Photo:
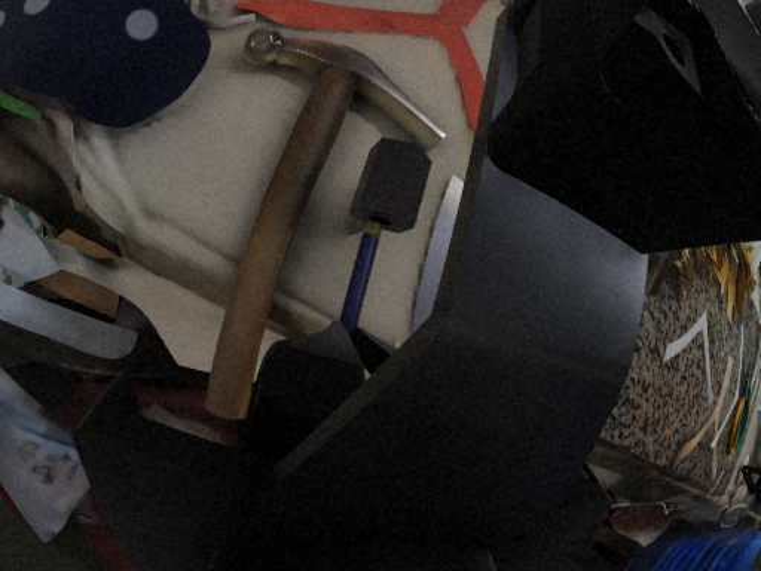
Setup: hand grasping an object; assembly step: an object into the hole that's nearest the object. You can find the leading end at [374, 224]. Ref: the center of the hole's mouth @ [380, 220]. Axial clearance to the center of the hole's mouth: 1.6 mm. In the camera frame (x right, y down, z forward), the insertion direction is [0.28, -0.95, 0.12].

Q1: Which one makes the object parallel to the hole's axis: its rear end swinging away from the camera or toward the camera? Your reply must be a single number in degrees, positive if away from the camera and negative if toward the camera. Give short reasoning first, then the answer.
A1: If it were straight, the object would be seen about 74° from end-on
It's seen about 66° from end-on
Its rear end leans 74 - 66 = 8° toward the camera, so its leading end points away from the camera
Answer: 8
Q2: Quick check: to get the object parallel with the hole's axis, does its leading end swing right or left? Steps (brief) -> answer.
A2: Leading end at [374, 224]
30 mm back along its center line: [357, 286]
If it were straight, that would be at [355, 286]
The difference has a component of 2.2 px right
At about 2.29 px/mm, that's 2.2 / 2.29 = 1.0 mm
Its rear end leans asin(1.0 / 30) = 2° that way, so its leading end points left
Answer: Right
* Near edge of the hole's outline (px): [381, 217]
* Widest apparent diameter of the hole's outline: 23 px
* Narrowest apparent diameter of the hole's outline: 7 px
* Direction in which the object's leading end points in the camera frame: [0.23, -0.94, 0.25]
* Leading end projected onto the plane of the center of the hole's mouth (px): [375, 221]
